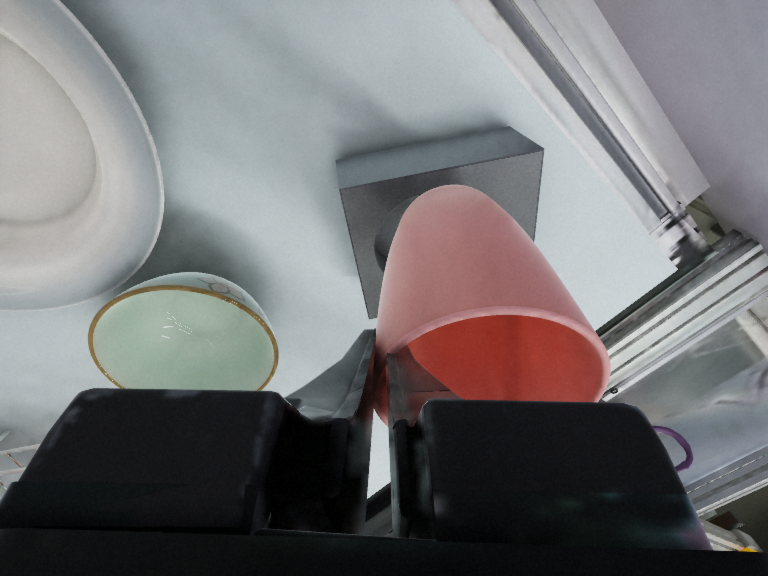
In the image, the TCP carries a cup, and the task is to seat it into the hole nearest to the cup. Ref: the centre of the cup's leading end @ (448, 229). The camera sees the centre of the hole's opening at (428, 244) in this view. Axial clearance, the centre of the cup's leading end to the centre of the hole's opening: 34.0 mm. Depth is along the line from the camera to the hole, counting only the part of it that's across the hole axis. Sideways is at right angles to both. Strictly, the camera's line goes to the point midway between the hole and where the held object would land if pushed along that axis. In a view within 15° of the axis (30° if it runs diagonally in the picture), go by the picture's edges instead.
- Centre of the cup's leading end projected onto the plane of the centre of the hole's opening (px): (433, 203)

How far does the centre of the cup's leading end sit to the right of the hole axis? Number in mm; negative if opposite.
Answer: 15

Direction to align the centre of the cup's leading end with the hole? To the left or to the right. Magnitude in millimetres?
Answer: 15 mm left
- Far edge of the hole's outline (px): (448, 281)
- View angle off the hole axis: 33°
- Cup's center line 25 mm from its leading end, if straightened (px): (462, 253)

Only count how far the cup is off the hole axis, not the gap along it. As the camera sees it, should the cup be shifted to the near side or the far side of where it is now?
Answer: the far side

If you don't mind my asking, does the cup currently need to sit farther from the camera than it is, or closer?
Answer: farther

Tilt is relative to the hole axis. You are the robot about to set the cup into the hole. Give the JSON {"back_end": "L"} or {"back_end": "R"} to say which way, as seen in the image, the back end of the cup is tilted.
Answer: {"back_end": "L"}
